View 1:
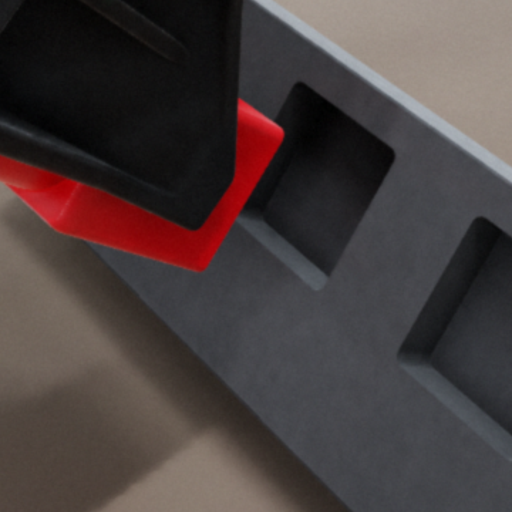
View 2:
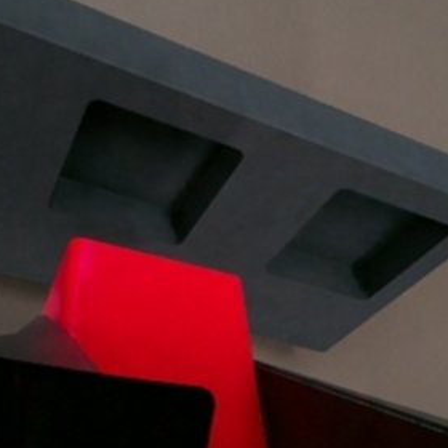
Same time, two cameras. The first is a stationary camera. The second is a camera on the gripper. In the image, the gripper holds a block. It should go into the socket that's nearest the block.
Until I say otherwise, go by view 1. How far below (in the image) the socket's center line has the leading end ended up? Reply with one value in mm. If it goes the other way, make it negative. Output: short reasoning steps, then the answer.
Leading end at (196, 166), socket at (308, 183)
Gap along the axis ≈ 31.3 mm
Pushed straight in, it lands at (304, 191)
Its miss has a component of 8.7 px down in the image
Scale that way ≈ 4.9 px/mm
Offset = 8.7 / 4.9 = 1.8 mm
So: 1.8
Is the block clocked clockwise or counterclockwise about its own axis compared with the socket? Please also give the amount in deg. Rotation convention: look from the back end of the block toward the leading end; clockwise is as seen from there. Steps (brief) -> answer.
Across its leading end, its midline runs from (154, 236) to (237, 97)
Matched to the socket, that would run from (153, 234) to (239, 98)
So it's rolled about 2° counterclockwise
So: 2° counterclockwise
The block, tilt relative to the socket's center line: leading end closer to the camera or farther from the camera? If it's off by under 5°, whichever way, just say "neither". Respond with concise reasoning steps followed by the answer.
If it were straight, the block would be seen about 46° from end-on
It's seen about 44° from end-on
Its back end leans 46 - 44 = 2° closer to the camera, so its leading end points farther from the camera
So: neither
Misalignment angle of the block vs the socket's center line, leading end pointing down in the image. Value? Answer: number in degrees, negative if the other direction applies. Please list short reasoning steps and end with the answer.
Leading end at (196, 166)
10 mm back along its center line: (159, 152)
If it were straight, that would be at (156, 157)
The difference has a component of 5.4 px up in the image
At about 5.57 px/mm, that's 5.4 / 5.57 = 1.0 mm
Its back end leans asin(1.0 / 10) = 6° that way, so its leading end points down in the image
So: 6
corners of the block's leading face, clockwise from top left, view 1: (190, 63), (288, 132), (202, 276), (110, 198)
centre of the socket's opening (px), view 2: (140, 182)
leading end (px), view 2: (132, 311)
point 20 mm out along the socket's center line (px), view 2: (137, 256)
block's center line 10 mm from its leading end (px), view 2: (131, 357)
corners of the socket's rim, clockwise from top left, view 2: (90, 96), (247, 152), (179, 247), (45, 208)
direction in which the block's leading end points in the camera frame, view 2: [-0.04, -0.72, 0.69]
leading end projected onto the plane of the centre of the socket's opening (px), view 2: (138, 188)
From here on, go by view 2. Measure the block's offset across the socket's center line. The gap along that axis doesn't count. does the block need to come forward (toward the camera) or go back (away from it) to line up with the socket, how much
forward, 1.8 mm
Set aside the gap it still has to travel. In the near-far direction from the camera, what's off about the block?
It's too far from the camera.
